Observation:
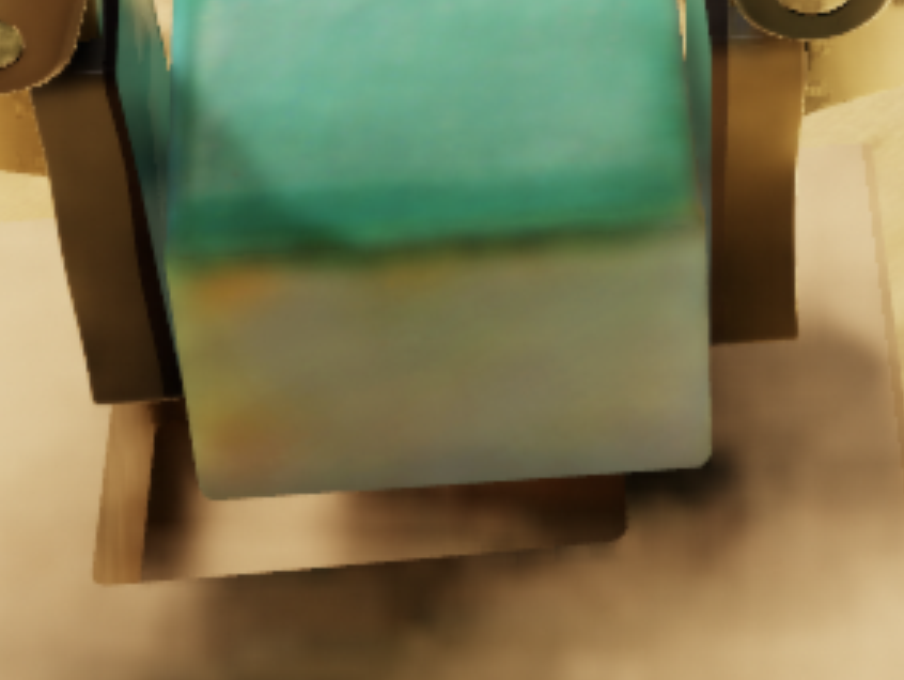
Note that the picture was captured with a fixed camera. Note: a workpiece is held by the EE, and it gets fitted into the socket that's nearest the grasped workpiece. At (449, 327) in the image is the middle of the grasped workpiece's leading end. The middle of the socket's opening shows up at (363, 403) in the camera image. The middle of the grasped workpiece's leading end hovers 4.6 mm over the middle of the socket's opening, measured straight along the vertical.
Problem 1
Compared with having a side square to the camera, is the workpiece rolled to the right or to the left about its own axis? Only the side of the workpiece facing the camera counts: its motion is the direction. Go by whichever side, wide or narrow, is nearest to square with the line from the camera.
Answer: Left
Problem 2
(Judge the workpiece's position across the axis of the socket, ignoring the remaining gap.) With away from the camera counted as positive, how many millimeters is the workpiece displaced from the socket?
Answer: 2 mm
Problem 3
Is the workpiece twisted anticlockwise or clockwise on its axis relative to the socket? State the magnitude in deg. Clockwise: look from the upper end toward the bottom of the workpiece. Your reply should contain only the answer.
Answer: Anticlockwise, 2°
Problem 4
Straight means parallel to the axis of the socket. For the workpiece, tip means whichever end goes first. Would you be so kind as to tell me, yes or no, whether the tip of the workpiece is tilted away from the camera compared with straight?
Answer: Yes
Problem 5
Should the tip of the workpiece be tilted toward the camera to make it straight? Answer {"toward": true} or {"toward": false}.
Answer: {"toward": true}
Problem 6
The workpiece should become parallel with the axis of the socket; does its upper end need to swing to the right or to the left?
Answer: Left
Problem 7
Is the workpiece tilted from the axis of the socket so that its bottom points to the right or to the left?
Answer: Left
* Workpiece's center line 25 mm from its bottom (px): (427, 87)
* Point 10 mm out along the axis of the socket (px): (347, 305)
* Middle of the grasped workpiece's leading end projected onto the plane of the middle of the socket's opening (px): (456, 372)
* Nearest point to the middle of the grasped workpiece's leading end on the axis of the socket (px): (356, 358)
